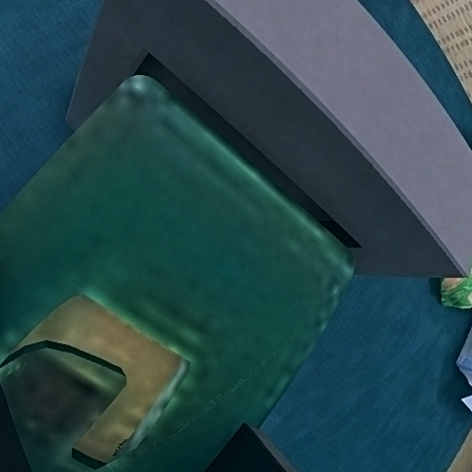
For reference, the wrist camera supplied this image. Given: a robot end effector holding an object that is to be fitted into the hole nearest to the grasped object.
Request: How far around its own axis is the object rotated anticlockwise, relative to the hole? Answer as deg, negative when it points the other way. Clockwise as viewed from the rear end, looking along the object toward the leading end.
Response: 1

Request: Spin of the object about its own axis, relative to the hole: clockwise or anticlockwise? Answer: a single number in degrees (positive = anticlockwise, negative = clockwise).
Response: 1

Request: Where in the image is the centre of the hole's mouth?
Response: (231, 171)

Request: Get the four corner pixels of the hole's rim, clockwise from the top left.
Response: (143, 47), (362, 247), (283, 246), (110, 100)

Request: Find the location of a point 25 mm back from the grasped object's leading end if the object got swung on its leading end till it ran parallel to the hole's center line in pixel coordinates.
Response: (176, 265)

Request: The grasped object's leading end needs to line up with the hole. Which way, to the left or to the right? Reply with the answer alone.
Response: left

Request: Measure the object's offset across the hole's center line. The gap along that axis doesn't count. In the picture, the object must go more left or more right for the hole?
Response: More left

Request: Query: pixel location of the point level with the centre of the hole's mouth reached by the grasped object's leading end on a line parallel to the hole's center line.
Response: (237, 172)

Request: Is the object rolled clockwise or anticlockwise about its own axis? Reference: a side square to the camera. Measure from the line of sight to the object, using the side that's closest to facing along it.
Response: clockwise

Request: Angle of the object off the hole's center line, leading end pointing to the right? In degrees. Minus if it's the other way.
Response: 0

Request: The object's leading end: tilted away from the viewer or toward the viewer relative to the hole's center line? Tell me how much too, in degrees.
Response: 0°

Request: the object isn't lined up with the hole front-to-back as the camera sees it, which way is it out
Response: forward, toward the camera

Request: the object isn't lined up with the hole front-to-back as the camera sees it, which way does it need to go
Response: back, away from the camera
